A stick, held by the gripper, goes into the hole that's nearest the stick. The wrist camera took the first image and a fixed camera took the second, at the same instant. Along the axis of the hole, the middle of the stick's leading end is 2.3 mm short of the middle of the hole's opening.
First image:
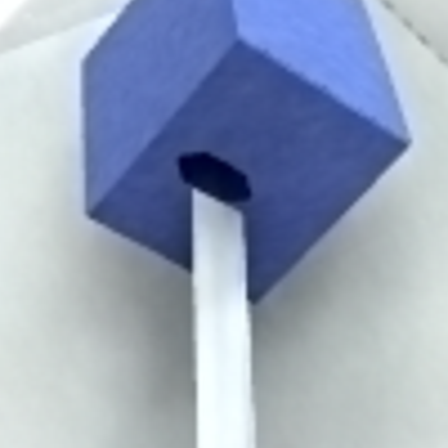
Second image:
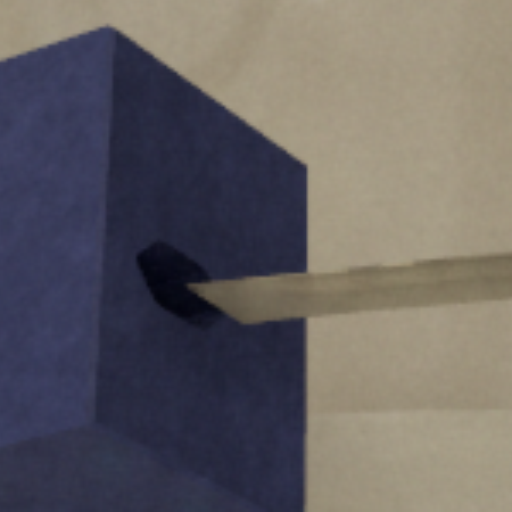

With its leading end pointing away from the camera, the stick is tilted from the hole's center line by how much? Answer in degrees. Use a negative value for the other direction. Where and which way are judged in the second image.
2
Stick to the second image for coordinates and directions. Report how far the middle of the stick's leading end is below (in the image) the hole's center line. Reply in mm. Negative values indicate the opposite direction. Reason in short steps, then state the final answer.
Leading end at [215, 304], hole at [181, 285]
Gap along the axis ≈ 2.3 mm
Pushed straight in, it lands at [191, 311]
Its miss has a component of 27.0 px down in the image
Scale that way ≈ 12.29 px/mm
Offset = 27.0 / 12.29 = 2.2 mm
Answer: 2.2
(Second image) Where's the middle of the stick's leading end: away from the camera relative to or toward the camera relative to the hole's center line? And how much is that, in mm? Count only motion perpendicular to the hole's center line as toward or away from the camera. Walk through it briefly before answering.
The second image: leading end at [215, 304], hole at [181, 285]
The first image: leading end at [217, 201], hole at [214, 177]
Let g be the gap along the axis, d the offset away from the second image's camera, and s the offset downward in the second image
s ≈ 2.2 mm
In the second image it looks 2.2 mm out along the axis: 0.85 g + 0.53 d = 2.2
In the first image it looks -0.1 mm across the axis (right is positive): 0.97 d - 0.26 s = -0.1
Solving: g = 2.3 mm, d = 0.5 mm
Answer: away, 0.5 mm
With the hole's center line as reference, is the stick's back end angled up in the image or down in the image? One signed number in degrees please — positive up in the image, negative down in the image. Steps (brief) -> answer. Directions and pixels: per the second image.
Leading end at [215, 304]
20 mm back along its center line: [429, 284]
If it were straight, that would be at [426, 247]
The difference has a component of 36.3 px down in the image
At about 12.9 px/mm, that's 36.3 / 12.9 = 2.8 mm
Its back end leans asin(2.8 / 20) = 8° that way, so its leading end points up in the image
Answer: -8
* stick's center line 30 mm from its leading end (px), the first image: [224, 376]
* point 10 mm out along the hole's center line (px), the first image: [221, 223]
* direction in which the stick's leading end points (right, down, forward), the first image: [0.01, -0.72, 0.70]
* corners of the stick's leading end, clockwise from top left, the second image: [187, 284], [242, 320], [242, 324], [186, 287]
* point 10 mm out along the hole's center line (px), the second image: [284, 257]
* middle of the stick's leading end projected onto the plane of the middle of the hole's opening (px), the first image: [216, 191]
